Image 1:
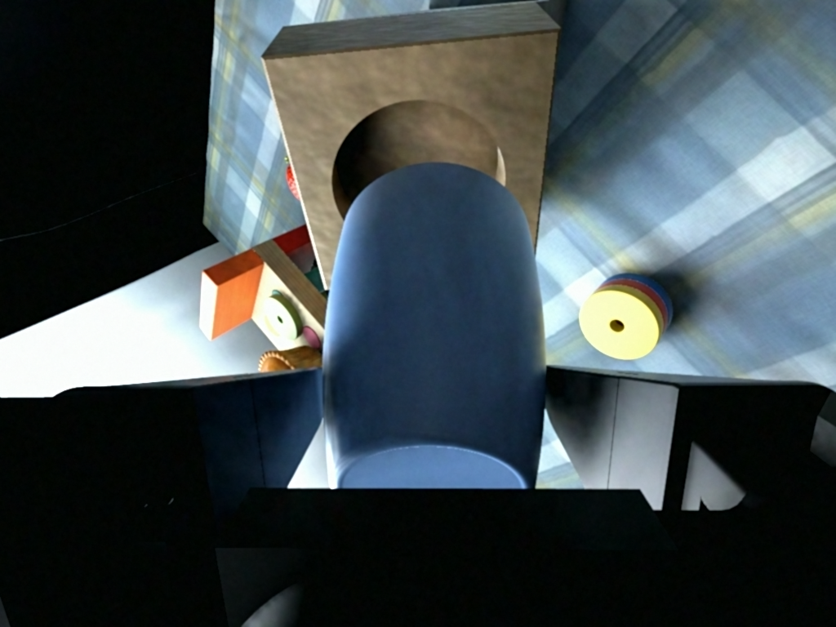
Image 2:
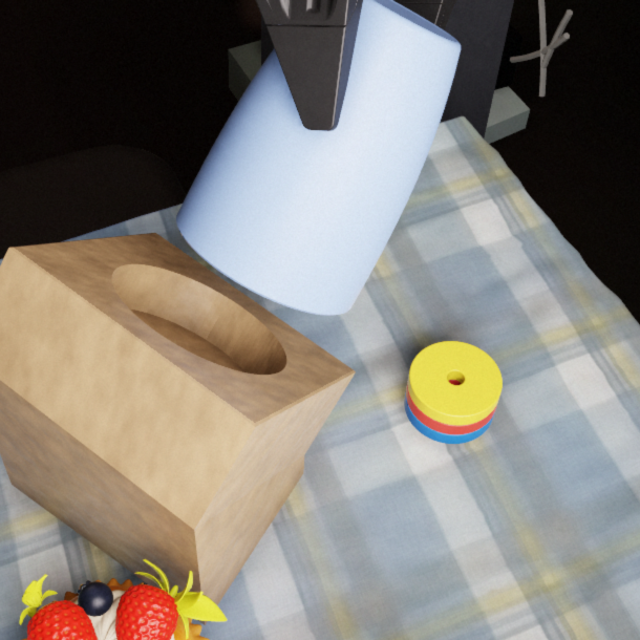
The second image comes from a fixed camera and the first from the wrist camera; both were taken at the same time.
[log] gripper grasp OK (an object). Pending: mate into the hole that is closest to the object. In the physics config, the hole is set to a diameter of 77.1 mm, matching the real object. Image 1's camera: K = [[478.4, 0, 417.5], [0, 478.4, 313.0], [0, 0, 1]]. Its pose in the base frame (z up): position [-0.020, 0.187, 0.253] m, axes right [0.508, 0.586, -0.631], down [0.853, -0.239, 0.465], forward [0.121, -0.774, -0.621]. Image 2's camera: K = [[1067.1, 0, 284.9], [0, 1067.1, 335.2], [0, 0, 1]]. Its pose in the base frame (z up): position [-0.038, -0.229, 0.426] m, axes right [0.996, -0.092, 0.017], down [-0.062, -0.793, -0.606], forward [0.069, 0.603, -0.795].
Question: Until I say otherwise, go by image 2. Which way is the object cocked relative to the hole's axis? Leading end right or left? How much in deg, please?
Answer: Right, 0.9°
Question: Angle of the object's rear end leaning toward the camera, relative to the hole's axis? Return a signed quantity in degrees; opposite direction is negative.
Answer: 3.3
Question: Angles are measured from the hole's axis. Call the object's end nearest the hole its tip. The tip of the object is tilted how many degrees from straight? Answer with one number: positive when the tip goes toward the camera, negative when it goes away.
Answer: -3.3°
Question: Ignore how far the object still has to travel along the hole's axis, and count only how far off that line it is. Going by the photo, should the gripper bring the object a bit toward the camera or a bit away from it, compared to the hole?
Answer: A bit toward the camera, 1.9 mm.
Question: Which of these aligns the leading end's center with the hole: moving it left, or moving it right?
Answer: Left
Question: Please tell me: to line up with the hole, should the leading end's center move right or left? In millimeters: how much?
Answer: Left, 11.0 mm
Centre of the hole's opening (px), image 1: (418, 189)
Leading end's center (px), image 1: (435, 248)
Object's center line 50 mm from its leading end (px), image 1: (433, 336)
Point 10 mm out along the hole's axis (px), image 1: (419, 200)
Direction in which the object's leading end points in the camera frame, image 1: [0.03, -0.69, 0.73]
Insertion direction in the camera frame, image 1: [-0.02, -0.68, 0.73]
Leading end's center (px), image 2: (264, 260)
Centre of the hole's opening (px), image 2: (201, 317)
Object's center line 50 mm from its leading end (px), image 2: (325, 148)
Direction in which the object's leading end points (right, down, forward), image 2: [-0.46, 0.81, 0.37]
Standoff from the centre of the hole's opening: 32.4 mm
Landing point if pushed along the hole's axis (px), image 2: (226, 329)
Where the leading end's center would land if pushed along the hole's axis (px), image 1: (431, 207)
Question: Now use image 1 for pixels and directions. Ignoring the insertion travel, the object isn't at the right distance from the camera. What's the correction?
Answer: Bring it closer to the camera.
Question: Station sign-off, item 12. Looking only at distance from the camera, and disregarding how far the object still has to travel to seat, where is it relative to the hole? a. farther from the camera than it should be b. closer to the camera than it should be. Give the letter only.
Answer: a
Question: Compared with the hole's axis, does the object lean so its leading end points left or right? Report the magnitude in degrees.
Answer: Right, 3.4°
